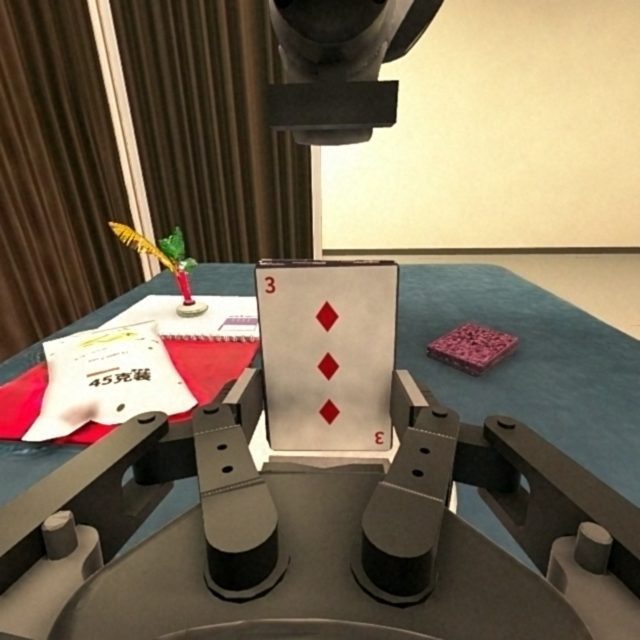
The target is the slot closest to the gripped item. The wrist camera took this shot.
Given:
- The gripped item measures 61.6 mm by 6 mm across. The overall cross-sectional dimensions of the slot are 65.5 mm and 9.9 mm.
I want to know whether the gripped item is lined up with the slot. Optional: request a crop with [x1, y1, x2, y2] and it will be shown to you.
[130, 200, 490, 560]
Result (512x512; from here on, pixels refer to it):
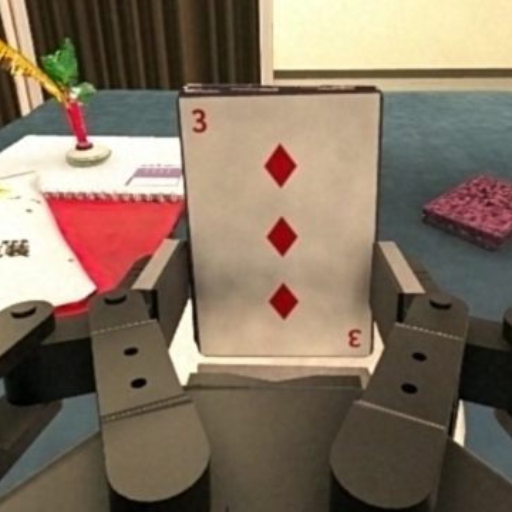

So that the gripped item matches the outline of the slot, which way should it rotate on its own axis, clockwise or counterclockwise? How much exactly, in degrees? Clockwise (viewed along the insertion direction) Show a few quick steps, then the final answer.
Across its bottom, its midline runs from [198, 351] to [368, 353]
Matched to the slot, that would run from [198, 350] to [368, 354]
So it's rolled about 1° counterclockwise
=> 1° clockwise

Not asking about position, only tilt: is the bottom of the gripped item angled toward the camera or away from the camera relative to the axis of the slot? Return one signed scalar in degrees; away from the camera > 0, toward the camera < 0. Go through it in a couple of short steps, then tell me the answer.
If it were straight, the gripped item would be seen about 46° from end-on
It's seen about 52° from end-on
Its rear end leans 52 - 46 = 6° away from the camera, so its bottom points toward the camera
=> -6

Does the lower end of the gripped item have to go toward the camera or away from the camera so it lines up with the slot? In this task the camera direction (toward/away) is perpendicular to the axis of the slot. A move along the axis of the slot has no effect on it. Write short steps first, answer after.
Bottom at [282, 352], slot at [284, 375]
Gap along the axis ≈ 14.3 mm
Pushed straight in, it lands at [282, 383]
Its miss has a component of 7.9 px toward the camera
Scale that way ≈ 2.2 px/mm
Offset = 7.9 / 2.2 = 3.6 mm
=> Away
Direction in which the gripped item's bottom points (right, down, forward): [0.02, 0.96, 0.29]
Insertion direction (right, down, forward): [0.02, 0.92, 0.39]
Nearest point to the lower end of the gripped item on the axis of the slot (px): [283, 344]
